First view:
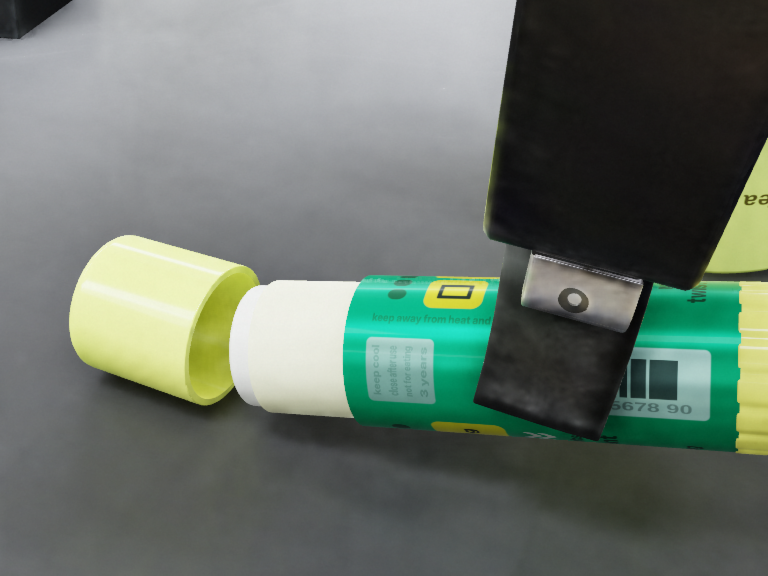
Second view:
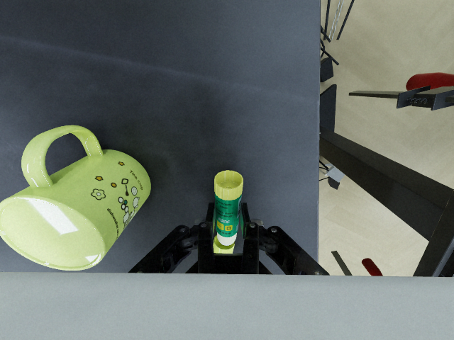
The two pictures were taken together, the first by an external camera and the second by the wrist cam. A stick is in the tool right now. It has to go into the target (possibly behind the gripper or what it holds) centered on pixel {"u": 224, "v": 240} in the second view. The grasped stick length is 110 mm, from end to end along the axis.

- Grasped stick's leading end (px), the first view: (256, 345)
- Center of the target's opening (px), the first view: (225, 336)
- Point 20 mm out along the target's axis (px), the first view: (309, 362)
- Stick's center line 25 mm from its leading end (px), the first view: (369, 350)
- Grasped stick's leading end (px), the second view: (226, 237)
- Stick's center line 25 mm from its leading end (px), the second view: (227, 227)
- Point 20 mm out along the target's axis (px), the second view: (226, 230)
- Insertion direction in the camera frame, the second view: [-0.14, 0.89, 0.44]
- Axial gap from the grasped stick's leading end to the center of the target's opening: 8.5 mm
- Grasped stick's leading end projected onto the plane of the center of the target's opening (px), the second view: (225, 241)
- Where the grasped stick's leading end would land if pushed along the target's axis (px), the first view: (220, 334)
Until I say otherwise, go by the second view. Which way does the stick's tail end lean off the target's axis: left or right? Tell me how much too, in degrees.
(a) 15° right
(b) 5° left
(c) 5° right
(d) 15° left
b
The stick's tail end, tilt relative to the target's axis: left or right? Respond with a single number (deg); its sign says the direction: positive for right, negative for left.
-5
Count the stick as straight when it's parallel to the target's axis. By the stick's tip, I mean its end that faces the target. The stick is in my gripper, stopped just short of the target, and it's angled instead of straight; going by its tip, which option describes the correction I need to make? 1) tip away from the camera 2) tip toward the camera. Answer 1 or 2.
2
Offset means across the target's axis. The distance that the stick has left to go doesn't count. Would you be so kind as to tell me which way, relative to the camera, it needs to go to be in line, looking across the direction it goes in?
Away from the camera
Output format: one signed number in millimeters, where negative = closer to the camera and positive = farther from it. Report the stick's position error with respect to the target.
-1.3
